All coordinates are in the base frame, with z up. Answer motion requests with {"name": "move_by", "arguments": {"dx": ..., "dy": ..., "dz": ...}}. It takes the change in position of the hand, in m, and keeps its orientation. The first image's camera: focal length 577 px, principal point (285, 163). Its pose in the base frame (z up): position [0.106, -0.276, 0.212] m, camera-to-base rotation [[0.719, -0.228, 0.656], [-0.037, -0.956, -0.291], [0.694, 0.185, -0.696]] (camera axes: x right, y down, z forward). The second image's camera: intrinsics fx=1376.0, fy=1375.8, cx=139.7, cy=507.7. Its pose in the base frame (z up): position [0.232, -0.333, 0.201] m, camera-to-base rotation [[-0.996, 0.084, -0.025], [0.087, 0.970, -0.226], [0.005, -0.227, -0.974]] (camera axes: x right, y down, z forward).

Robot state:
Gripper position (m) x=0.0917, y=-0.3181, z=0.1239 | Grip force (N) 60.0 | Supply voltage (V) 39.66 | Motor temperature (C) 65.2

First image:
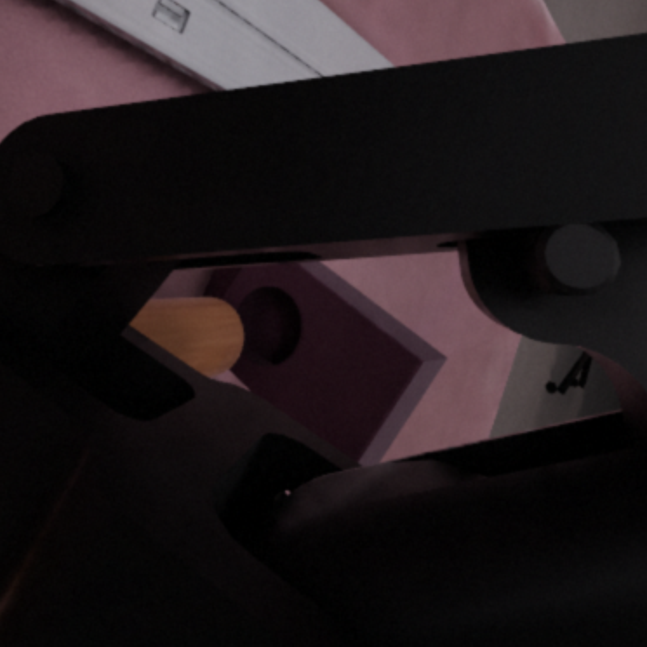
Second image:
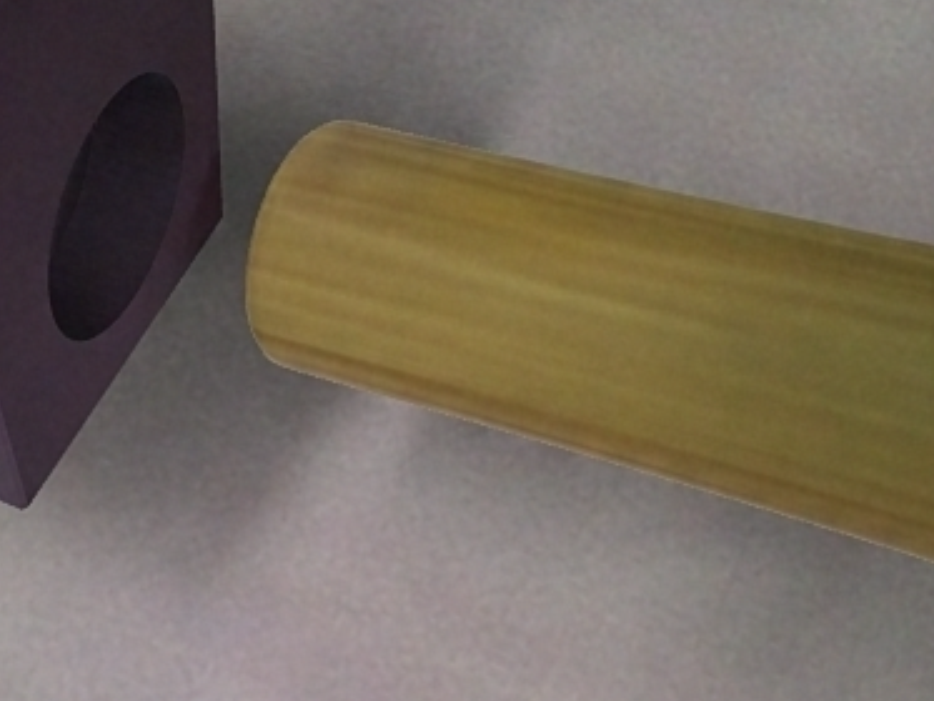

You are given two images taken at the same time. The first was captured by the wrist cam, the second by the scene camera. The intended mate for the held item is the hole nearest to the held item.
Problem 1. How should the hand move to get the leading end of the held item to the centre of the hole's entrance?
{"name": "move_by", "arguments": {"dx": 0.0200, "dy": -0.0017, "dz": 0.0080}}
